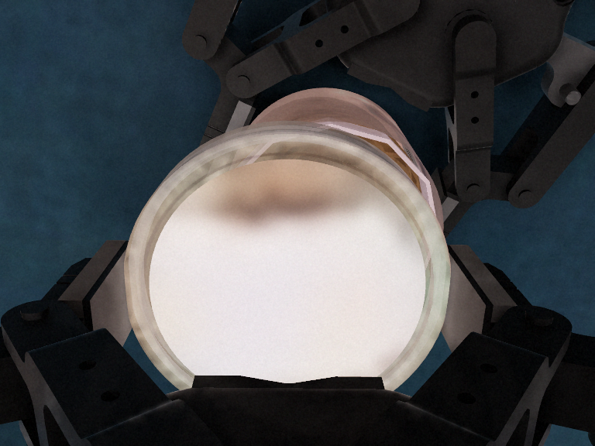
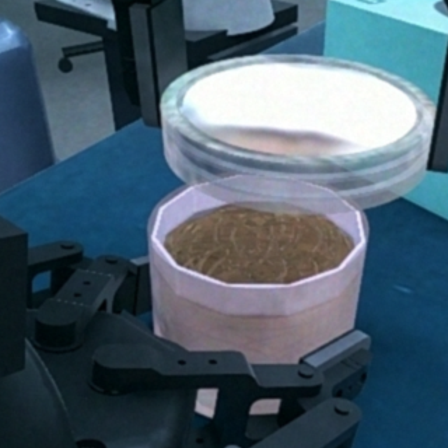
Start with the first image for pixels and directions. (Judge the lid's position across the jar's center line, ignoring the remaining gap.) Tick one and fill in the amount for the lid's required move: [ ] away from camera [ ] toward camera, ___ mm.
Away from camera, 5.4 mm
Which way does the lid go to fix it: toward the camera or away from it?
Away from the camera, 5.4 mm.
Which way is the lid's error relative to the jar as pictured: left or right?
Left
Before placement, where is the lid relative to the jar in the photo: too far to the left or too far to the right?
It's too far to the left.
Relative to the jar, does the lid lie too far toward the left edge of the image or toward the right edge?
It lies too far toward the left edge.
